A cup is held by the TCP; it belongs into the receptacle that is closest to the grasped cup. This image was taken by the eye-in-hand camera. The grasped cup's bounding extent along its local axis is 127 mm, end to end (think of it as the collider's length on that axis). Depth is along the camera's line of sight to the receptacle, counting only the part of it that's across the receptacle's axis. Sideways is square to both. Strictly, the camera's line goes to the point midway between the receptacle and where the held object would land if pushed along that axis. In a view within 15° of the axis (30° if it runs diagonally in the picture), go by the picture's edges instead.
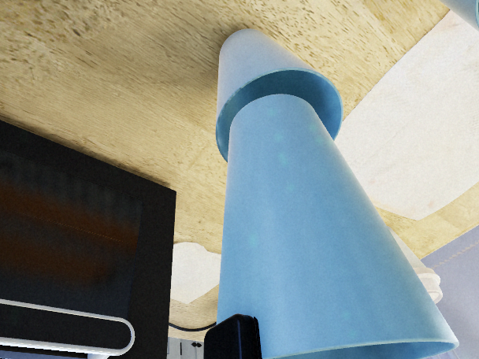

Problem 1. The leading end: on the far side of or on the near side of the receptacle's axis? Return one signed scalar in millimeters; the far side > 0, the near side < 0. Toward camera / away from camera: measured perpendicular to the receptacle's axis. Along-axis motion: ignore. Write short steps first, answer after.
Leading end at (272, 126), receptacle at (280, 130)
Gap along the axis ≈ 13.5 mm
Pushed straight in, it lands at (267, 114)
Its miss has a component of 19.1 px to the near side
Scale that way ≈ 1.21 px/mm
Offset = 19.1 / 1.21 = 15.8 mm
=> -15.8
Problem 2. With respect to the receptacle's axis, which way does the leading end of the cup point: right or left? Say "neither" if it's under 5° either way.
Right
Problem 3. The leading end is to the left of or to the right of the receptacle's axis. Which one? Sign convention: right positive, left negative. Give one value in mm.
-3.5
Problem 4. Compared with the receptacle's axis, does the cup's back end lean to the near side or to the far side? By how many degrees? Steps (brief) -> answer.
If it were straight, the cup would be seen about 37° from end-on
It's seen about 46° from end-on
Its back end leans 46 - 37 = 9° to the far side, so its leading end points to the near side
=> 9° to the far side
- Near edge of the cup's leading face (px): (257, 96)
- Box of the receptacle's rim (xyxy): [217, 70, 341, 176]
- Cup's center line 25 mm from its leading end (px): (279, 157)
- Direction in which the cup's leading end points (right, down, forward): [-0.09, -0.79, 0.61]
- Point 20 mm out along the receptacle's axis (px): (288, 147)
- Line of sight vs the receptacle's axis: 38°
